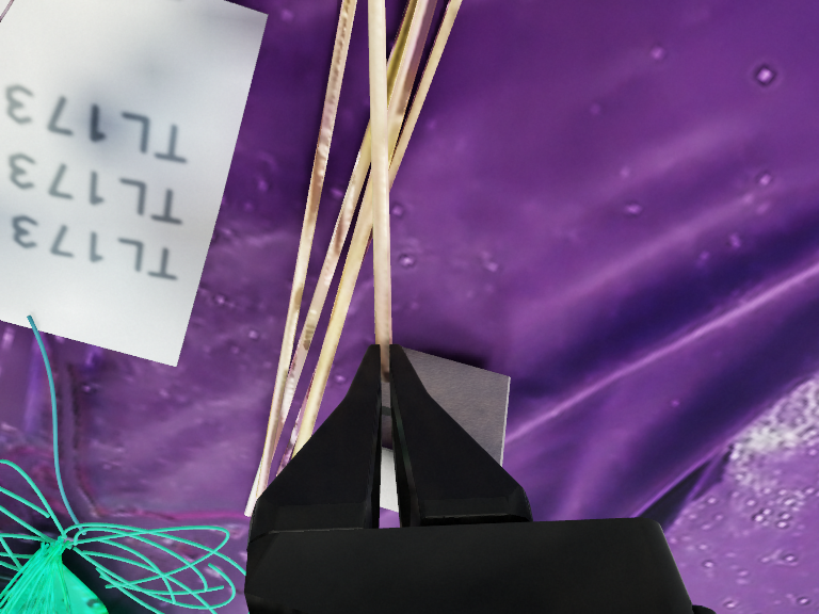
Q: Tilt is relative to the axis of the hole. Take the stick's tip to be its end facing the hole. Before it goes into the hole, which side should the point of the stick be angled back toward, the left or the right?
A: It should be angled back toward the left.

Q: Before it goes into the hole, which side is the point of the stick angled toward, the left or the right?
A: It's angled toward the right.

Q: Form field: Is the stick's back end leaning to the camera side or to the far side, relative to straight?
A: The back end leans 7° to the camera side.

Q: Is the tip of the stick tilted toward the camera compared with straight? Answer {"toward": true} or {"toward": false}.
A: {"toward": false}

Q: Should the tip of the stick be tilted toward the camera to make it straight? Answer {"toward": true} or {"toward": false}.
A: {"toward": true}

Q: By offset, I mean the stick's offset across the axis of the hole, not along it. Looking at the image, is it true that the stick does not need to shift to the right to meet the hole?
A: No
